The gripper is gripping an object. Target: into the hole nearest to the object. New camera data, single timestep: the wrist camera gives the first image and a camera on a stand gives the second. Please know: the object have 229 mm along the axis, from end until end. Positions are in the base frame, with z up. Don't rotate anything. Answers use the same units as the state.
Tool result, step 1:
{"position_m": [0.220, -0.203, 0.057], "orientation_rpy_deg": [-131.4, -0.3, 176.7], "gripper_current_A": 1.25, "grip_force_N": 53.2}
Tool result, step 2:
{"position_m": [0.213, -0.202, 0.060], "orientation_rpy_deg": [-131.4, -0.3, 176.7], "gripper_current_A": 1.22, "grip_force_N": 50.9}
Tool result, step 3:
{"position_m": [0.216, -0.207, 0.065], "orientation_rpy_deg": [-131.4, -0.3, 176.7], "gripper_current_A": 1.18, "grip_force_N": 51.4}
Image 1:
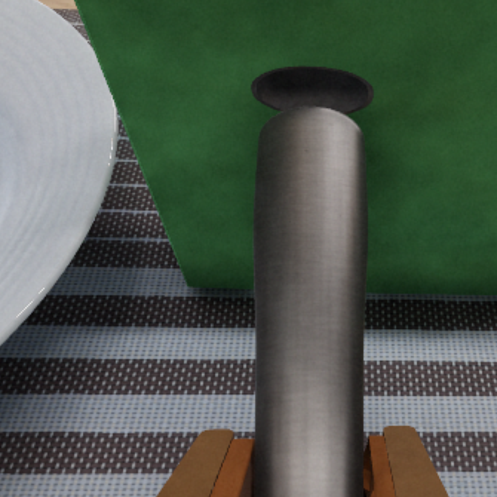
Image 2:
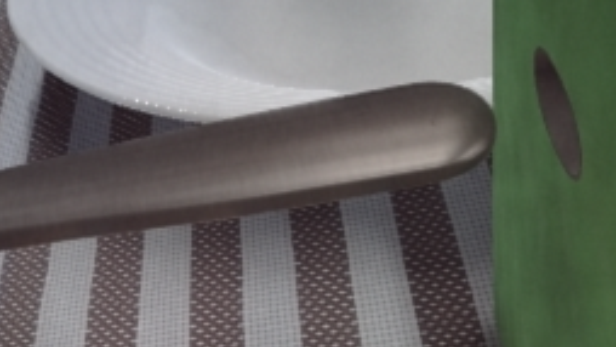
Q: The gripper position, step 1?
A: [0.220, -0.203, 0.057]
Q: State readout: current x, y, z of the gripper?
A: [0.216, -0.207, 0.065]
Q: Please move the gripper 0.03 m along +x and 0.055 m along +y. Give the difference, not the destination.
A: [0.030, 0.055, 0.000]
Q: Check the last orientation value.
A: [-131.4, -0.3, 176.7]
